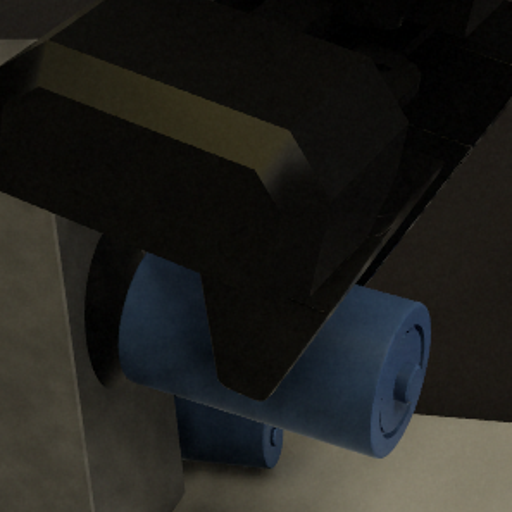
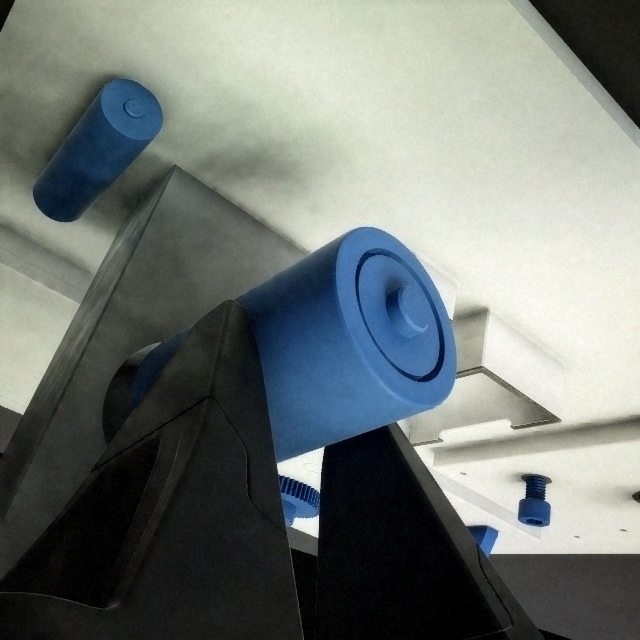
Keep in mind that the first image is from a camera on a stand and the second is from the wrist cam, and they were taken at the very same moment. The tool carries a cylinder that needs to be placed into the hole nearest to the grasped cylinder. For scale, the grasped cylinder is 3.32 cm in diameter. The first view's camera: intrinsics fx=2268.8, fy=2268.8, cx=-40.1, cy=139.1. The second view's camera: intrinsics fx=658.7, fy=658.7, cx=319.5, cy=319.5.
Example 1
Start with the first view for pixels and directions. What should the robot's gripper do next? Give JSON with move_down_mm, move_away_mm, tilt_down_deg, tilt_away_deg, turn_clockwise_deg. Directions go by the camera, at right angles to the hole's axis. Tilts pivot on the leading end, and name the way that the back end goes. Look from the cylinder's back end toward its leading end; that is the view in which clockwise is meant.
{"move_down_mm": 0.1, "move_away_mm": -0.5, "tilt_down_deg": -12, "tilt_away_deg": 2, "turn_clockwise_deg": 0}
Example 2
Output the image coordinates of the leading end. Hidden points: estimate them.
(150, 307)
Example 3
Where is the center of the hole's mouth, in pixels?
(117, 305)
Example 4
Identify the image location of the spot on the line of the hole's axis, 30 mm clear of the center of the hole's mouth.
(247, 312)
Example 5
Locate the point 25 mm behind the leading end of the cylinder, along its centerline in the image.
(255, 338)
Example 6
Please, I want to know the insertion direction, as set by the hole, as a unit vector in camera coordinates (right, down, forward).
[-0.90, -0.02, 0.44]
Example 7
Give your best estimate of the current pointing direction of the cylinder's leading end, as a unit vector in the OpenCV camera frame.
[-0.85, -0.23, 0.46]
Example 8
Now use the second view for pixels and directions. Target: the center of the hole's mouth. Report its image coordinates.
(181, 418)
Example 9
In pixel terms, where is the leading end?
(195, 410)
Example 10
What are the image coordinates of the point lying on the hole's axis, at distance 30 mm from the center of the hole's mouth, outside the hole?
(248, 392)
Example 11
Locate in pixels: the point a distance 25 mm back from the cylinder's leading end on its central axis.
(271, 375)
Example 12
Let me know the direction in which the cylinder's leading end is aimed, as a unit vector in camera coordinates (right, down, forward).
[-0.72, 0.37, 0.59]
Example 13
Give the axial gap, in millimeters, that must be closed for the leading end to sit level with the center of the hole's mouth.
7.6 mm
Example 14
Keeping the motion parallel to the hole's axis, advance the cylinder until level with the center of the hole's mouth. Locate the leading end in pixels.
(179, 416)
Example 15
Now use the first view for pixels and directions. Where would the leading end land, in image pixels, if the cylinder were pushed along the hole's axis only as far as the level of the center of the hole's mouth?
(117, 305)
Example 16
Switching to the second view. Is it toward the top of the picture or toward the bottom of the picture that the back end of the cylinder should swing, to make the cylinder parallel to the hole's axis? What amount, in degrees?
down, 3.0°
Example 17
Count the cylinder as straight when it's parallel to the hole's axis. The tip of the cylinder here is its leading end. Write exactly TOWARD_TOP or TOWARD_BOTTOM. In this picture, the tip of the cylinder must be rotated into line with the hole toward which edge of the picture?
TOWARD_TOP
